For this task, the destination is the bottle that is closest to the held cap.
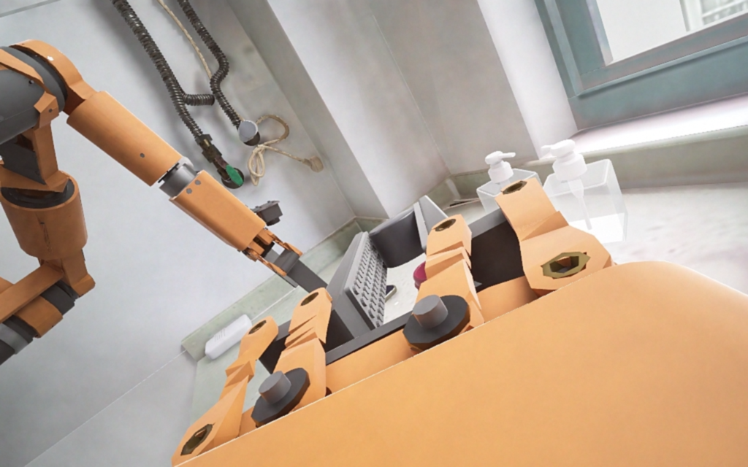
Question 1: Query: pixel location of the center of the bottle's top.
(431, 267)
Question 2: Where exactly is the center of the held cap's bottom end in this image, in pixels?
(410, 254)
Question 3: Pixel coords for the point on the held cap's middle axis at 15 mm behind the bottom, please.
(394, 226)
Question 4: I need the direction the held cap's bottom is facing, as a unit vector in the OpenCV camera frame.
[0.50, 0.86, 0.10]
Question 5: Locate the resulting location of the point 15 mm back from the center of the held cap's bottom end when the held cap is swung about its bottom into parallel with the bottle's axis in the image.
(395, 227)
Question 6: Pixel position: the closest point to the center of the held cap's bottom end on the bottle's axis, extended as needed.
(418, 243)
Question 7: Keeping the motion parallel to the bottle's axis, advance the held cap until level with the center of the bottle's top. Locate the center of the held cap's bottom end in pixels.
(424, 278)
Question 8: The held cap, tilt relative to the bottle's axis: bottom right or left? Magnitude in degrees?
Right, 1 degree
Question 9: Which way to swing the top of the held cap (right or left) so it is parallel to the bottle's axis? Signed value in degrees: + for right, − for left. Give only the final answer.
1
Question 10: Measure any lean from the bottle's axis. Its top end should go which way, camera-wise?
Toward the camera.
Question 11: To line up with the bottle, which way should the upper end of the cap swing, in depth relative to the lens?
Toward the lens
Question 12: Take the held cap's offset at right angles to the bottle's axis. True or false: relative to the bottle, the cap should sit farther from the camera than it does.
True
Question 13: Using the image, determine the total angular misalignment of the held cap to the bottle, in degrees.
11 degrees
